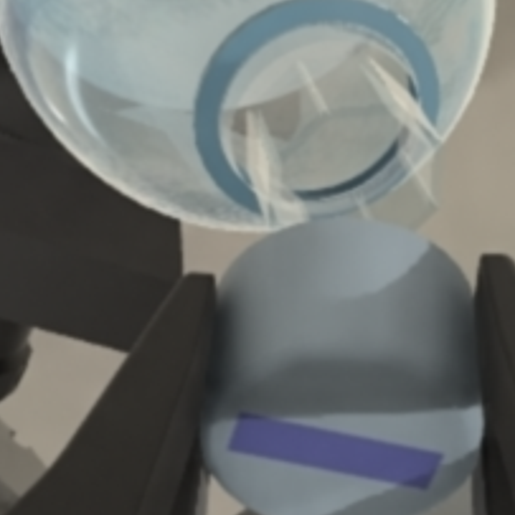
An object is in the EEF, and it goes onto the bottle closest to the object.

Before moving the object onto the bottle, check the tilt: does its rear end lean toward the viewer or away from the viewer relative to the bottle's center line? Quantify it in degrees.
Away, 1.4°
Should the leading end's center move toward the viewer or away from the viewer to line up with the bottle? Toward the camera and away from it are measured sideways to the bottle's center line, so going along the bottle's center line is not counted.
Toward
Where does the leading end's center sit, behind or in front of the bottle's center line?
Behind
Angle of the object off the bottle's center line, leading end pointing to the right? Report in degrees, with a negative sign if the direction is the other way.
16.6
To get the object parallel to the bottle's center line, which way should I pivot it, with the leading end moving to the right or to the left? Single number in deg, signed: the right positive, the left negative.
-16.6
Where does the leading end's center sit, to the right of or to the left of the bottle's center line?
Left
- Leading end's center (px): (344, 319)
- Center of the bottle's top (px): (357, 186)
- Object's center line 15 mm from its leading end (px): (342, 429)
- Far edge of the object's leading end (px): (387, 405)
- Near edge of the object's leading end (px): (296, 223)
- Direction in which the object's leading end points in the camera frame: [-0.03, -0.55, 0.84]
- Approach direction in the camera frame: [-0.29, -0.43, 0.86]
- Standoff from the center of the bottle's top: 15.5 mm
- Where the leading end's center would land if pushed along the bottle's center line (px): (312, 242)
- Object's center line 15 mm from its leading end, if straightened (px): (382, 411)
